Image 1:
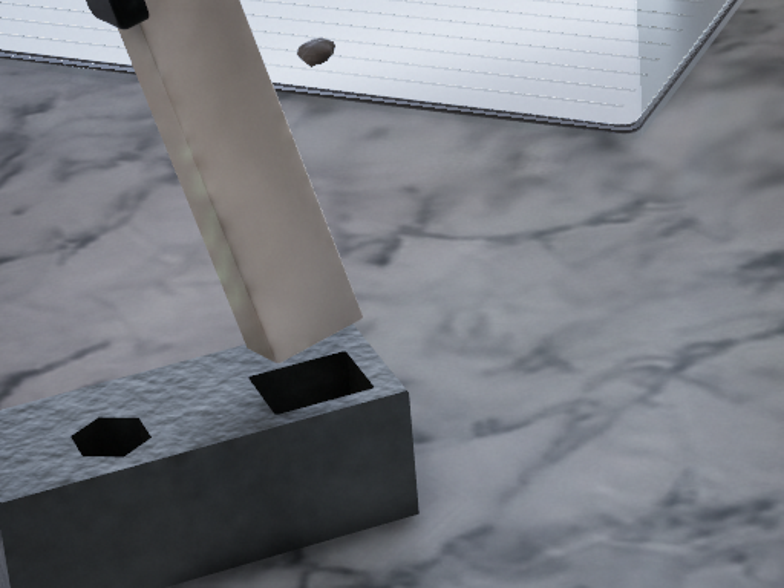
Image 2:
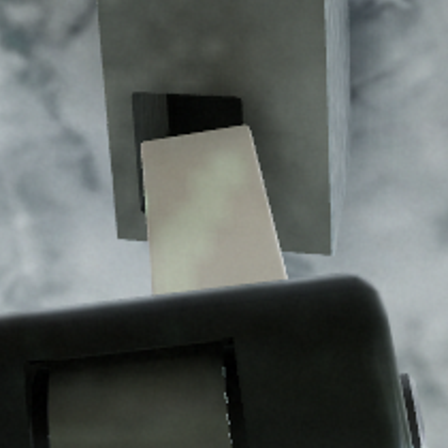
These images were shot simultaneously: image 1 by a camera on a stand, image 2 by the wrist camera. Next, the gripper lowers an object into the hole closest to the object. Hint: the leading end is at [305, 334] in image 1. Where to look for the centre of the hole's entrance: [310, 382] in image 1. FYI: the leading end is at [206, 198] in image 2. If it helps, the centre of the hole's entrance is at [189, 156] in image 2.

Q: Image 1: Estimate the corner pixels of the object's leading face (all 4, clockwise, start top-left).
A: [246, 349], [332, 304], [365, 318], [277, 365]
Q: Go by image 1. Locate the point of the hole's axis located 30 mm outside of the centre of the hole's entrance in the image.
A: [299, 269]
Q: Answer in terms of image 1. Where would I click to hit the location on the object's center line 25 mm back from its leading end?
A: [267, 238]
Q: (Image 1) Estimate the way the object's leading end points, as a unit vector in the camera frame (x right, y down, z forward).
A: [0.34, 0.88, 0.35]
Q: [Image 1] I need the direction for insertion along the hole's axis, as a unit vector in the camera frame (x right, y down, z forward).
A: [0.07, 0.86, 0.50]
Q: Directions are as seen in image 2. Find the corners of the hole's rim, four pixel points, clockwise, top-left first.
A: [130, 91], [241, 97], [248, 220], [140, 212]
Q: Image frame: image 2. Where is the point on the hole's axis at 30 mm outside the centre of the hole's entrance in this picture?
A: [156, 261]
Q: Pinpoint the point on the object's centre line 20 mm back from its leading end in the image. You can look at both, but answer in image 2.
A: [214, 249]
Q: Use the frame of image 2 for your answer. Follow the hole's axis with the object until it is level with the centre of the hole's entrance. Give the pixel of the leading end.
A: [215, 164]
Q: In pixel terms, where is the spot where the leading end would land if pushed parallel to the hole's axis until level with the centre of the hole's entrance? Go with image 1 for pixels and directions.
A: [309, 372]
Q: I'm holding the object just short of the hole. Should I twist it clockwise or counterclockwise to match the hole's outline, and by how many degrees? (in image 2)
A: Clockwise, 7 degrees.
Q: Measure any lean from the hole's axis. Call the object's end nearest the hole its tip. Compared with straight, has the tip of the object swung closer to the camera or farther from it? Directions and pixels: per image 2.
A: farther
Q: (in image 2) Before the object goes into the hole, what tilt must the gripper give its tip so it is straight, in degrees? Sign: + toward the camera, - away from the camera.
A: +15°
